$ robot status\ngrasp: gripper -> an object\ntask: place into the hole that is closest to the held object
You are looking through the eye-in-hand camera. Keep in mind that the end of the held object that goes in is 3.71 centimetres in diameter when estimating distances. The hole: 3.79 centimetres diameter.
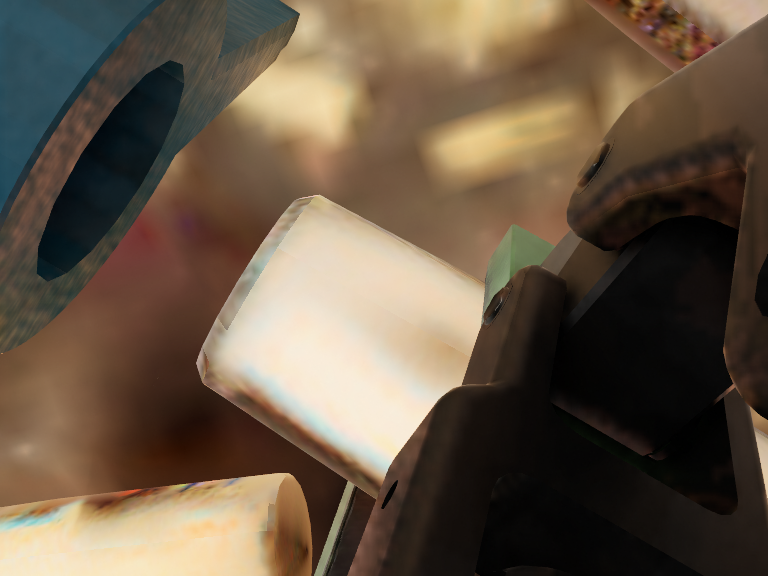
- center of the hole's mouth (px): [115, 172]
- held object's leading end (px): [249, 281]
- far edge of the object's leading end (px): [257, 284]
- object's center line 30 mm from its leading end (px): [416, 381]
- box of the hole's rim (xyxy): [36, 60, 184, 279]
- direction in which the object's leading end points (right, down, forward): [-0.86, -0.51, -0.05]
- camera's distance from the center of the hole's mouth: 12.8 cm
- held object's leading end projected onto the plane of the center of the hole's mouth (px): [101, 193]

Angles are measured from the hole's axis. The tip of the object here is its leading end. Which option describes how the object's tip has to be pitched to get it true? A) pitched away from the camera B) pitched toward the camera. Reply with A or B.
B

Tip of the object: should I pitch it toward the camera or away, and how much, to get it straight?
Toward, 3.0°

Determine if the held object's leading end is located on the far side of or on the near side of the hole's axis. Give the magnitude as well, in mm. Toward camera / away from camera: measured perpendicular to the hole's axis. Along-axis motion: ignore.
0 mm
